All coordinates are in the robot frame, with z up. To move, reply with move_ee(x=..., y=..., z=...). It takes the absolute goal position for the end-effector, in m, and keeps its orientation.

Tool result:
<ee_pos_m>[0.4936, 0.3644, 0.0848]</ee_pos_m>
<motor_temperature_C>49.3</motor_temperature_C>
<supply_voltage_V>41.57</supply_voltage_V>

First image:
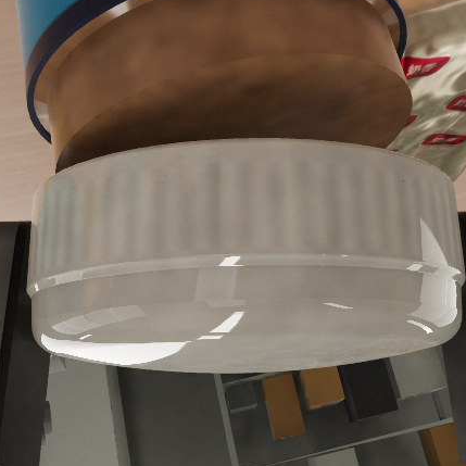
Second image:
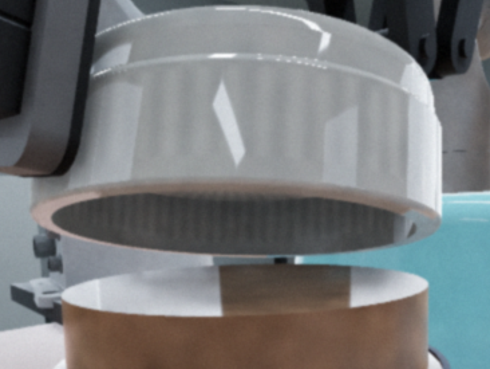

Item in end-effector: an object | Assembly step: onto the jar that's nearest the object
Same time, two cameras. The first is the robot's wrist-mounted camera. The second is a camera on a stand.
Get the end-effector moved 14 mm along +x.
move_ee(x=0.5076, y=0.3644, z=0.0848)
